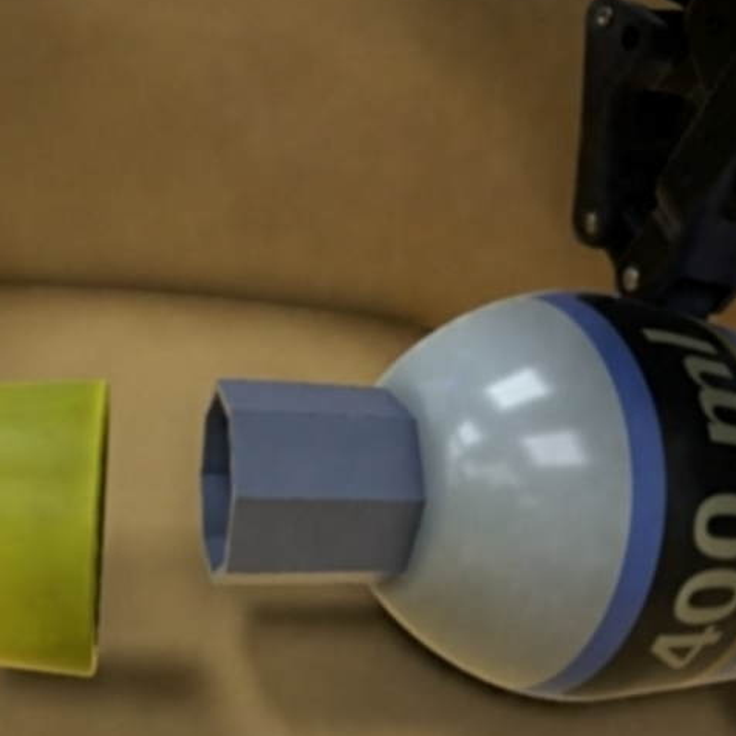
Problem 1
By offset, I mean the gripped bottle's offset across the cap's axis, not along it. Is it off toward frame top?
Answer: Yes
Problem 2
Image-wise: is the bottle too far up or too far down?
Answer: Too far up
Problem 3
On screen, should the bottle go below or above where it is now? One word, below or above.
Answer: below
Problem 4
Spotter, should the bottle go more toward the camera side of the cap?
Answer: Yes
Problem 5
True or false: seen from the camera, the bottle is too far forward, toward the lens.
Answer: False
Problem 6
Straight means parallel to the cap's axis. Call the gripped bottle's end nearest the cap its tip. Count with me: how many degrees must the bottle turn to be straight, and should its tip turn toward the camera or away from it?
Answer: 2 degrees, away from the camera.
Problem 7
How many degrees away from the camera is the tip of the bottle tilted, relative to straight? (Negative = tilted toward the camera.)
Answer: -2°
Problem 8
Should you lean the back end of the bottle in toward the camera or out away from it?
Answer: toward
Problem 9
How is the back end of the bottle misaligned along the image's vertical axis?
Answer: Tilted up
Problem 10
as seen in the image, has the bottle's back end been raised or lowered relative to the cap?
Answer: it's been raised.
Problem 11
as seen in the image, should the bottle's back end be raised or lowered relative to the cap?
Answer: it should be lowered.
